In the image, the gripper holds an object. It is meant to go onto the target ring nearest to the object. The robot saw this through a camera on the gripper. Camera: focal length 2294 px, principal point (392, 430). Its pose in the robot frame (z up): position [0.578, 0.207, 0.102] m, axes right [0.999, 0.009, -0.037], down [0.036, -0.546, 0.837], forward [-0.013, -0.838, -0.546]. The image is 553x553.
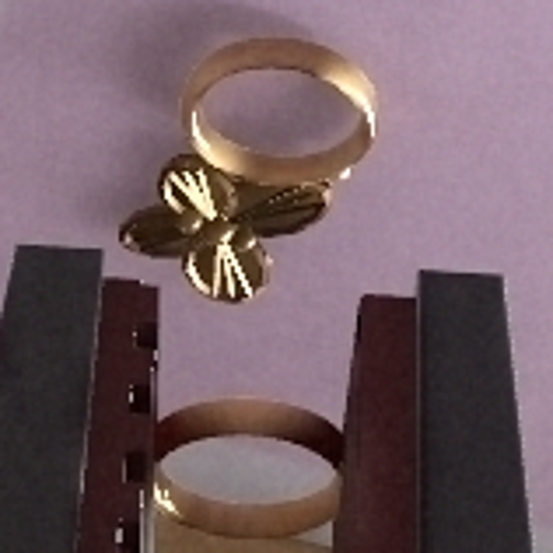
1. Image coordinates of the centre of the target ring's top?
(283, 130)

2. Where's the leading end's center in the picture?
(243, 454)

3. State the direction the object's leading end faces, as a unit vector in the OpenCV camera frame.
[0.01, -0.84, 0.54]

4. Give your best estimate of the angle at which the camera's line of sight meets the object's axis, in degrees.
58

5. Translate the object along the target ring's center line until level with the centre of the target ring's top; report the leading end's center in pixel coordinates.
(271, 131)

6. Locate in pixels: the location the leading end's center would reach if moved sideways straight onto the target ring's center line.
(256, 452)

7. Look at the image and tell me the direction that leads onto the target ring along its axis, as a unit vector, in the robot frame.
[0.00, 0.00, -1.00]

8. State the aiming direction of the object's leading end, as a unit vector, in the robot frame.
[-0.02, 0.00, -1.00]

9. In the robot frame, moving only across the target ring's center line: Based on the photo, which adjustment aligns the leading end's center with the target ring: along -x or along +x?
+x

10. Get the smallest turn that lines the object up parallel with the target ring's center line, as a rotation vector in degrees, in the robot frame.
[0, -1, 0]

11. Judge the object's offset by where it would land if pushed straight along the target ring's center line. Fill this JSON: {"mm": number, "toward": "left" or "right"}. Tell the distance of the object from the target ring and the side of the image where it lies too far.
{"mm": 0.8, "toward": "left"}
